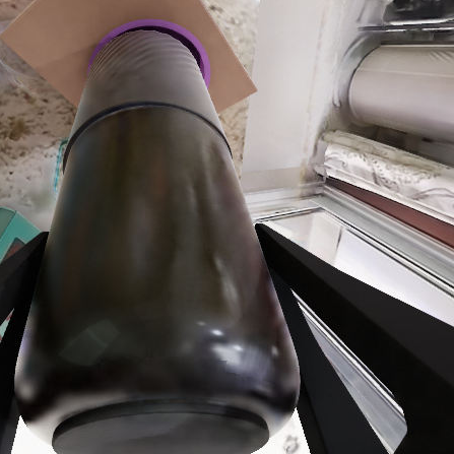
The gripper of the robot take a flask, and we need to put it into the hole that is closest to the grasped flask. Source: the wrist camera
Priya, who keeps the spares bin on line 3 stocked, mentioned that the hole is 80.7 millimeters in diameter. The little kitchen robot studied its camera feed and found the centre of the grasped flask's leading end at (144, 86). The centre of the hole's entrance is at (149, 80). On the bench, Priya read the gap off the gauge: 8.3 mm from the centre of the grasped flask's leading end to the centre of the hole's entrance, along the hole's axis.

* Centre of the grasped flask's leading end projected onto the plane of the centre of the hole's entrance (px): (144, 80)
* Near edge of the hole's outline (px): (146, 25)
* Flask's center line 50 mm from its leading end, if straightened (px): (146, 131)
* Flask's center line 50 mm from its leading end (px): (145, 124)
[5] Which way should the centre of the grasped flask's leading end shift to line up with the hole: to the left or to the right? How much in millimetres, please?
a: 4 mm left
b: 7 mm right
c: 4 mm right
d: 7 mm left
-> c
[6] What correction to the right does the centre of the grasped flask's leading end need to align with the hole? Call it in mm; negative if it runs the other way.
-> 4
